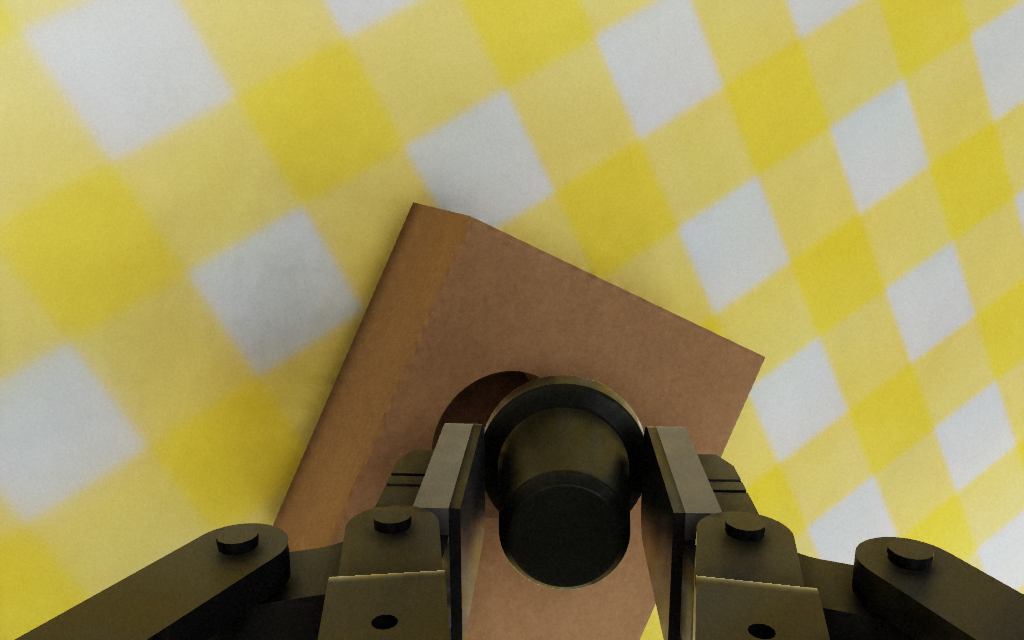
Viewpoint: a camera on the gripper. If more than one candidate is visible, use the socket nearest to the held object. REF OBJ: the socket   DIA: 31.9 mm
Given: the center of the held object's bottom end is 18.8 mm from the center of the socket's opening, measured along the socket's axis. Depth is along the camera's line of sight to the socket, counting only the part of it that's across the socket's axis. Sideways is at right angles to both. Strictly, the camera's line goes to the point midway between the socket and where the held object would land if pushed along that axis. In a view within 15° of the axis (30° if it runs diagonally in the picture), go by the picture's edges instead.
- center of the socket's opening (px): (505, 445)
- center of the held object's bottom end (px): (563, 450)
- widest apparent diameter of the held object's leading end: 164 px
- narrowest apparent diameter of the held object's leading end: 151 px
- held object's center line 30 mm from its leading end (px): (564, 526)
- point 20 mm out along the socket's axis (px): (546, 479)
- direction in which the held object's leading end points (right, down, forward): [0.05, -0.25, 0.97]
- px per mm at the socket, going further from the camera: 4.2
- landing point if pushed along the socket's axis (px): (523, 421)
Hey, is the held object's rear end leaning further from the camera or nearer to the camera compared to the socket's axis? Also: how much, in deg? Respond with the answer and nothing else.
nearer, 19°
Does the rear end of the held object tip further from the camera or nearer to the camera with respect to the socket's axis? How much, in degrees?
nearer, 19°
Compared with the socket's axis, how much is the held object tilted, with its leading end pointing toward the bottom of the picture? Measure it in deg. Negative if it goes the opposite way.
-19
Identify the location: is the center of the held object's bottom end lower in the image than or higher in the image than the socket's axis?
higher
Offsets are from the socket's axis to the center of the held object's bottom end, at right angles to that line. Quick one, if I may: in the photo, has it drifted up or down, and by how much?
Up, 6.3 mm
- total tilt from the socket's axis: 26°
